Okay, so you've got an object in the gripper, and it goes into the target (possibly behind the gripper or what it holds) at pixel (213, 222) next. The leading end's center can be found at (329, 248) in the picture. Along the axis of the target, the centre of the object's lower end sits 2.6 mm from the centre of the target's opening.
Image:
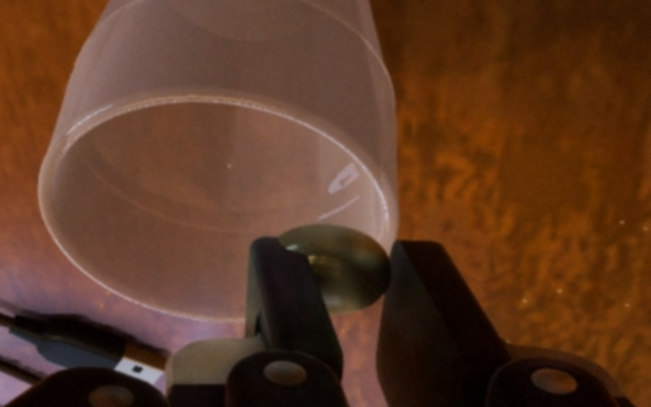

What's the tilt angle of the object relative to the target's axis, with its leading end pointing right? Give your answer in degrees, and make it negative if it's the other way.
1
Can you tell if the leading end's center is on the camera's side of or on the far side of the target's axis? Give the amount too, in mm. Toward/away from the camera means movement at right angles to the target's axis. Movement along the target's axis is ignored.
camera's side, 0.2 mm
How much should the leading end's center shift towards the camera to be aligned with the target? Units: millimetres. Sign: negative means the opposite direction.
-0.2
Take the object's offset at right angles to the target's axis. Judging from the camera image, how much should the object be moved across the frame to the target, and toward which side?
16.3 mm toward the left
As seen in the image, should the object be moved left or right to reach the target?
Left
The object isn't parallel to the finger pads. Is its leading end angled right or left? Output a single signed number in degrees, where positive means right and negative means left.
9
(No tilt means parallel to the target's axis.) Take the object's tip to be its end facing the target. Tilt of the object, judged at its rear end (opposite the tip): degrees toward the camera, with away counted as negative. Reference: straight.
-7°
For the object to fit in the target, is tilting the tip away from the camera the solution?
Yes
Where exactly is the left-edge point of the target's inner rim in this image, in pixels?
(51, 204)
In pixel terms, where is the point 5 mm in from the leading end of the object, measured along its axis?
(325, 279)
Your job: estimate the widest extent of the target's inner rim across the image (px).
334 px
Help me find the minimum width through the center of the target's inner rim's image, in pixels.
209 px
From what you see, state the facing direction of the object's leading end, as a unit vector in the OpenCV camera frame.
[0.18, -0.86, 0.48]
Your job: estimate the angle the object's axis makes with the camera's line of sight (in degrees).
59°
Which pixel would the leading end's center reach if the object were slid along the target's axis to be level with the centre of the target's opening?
(330, 233)
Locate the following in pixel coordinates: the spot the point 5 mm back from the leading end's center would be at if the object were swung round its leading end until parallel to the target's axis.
(326, 277)
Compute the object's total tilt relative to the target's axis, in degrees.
7°
